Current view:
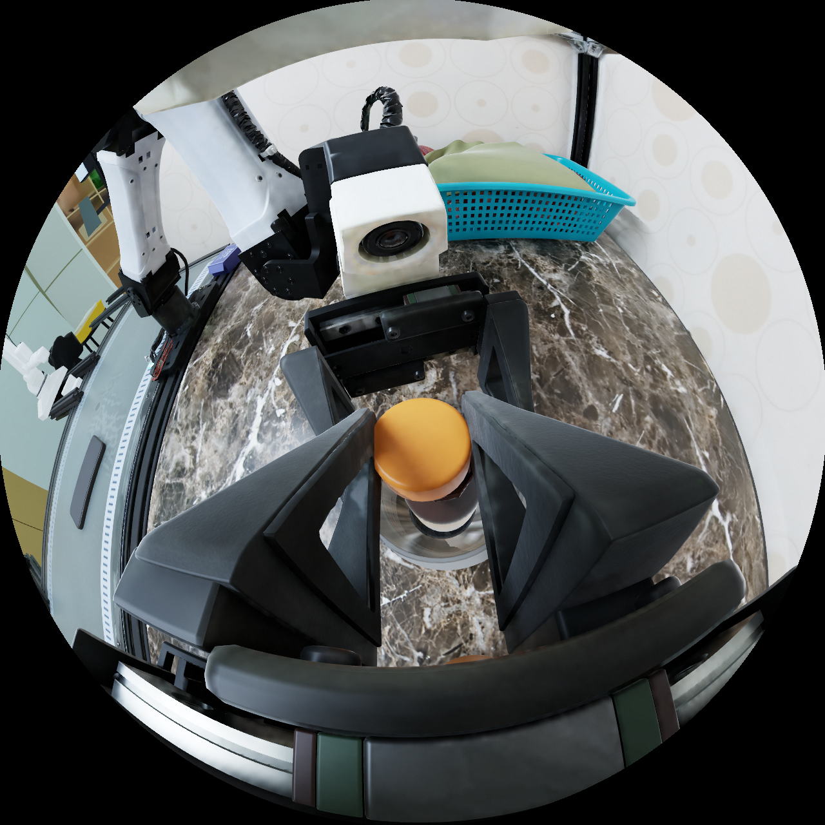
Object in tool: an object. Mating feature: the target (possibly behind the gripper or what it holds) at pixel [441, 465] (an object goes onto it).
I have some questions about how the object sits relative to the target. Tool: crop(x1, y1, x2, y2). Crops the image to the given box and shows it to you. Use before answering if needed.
crop(320, 380, 500, 560)
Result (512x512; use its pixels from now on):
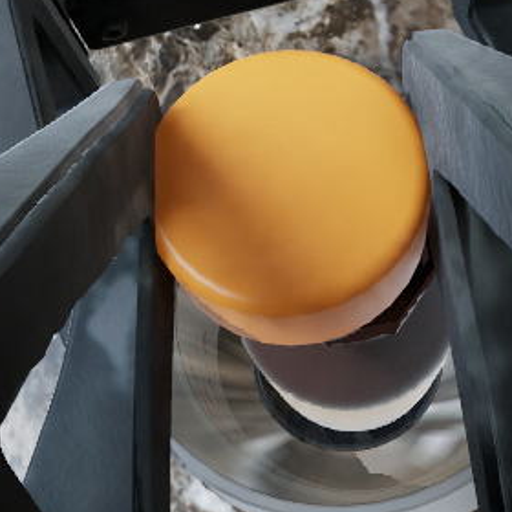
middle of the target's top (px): x=344, y=242
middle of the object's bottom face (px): x=294, y=216
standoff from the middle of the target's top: 16 mm
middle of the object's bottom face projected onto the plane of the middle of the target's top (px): x=303, y=253

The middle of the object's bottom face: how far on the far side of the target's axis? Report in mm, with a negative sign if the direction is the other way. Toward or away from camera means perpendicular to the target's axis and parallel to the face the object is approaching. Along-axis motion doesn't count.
-1

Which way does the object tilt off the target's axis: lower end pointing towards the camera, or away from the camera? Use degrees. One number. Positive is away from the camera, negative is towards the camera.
-4

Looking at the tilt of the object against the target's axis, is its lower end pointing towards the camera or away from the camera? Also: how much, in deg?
towards, 4 degrees
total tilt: 4 degrees
